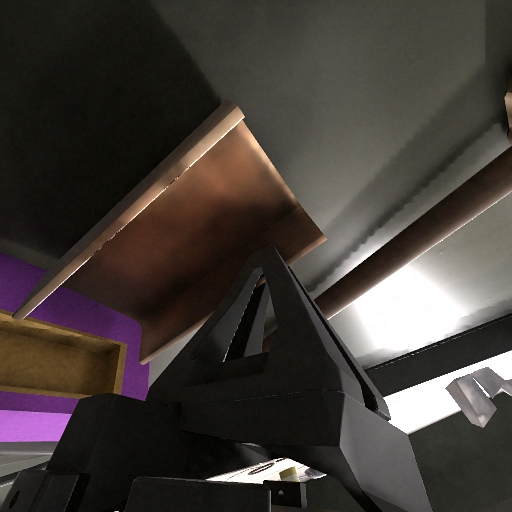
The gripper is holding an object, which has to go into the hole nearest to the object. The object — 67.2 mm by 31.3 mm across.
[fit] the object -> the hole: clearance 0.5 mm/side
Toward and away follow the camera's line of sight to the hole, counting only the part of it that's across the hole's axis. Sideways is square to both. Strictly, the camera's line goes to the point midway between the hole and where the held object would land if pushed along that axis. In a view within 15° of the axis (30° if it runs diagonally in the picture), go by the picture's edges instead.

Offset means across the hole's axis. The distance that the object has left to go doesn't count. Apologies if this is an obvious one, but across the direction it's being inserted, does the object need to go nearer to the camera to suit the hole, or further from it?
nearer

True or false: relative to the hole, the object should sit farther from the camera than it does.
False

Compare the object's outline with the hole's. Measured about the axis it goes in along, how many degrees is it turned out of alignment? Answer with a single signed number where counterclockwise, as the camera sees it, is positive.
-6 degrees
